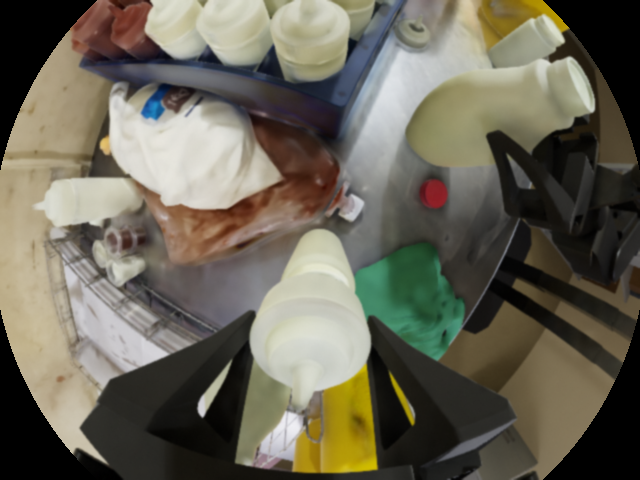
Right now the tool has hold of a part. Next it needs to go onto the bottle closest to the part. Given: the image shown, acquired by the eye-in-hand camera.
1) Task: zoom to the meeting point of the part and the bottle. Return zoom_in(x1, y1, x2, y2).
zoom_in(170, 170, 480, 480)
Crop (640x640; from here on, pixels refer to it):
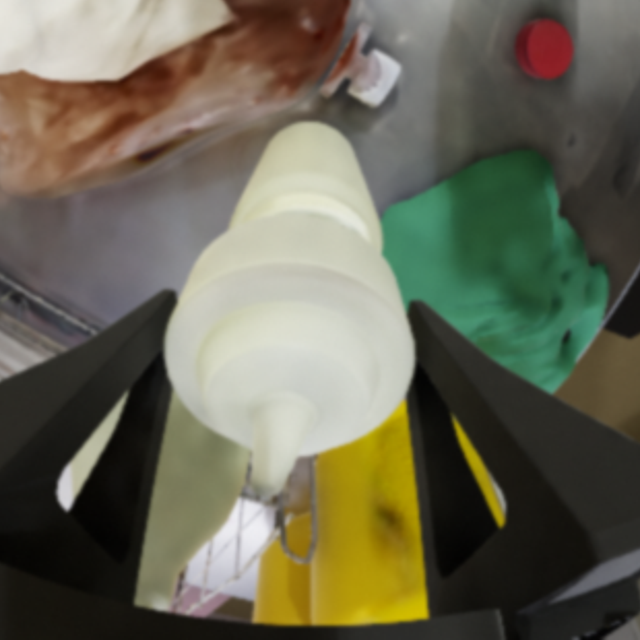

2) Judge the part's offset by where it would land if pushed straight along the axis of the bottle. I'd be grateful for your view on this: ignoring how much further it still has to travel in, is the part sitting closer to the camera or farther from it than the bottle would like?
closer

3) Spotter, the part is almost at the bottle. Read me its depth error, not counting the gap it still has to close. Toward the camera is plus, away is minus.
+7 mm

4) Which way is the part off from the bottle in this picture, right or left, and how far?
Left, 2 mm

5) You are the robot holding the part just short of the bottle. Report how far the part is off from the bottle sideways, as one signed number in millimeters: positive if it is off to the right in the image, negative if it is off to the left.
-2 mm
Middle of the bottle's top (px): [303, 281]
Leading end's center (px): [292, 314]
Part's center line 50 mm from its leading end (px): [281, 471]
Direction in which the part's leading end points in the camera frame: [0.00, -0.20, 0.98]
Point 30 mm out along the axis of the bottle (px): [300, 335]
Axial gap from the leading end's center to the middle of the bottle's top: 32 mm
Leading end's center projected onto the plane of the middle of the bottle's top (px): [297, 260]
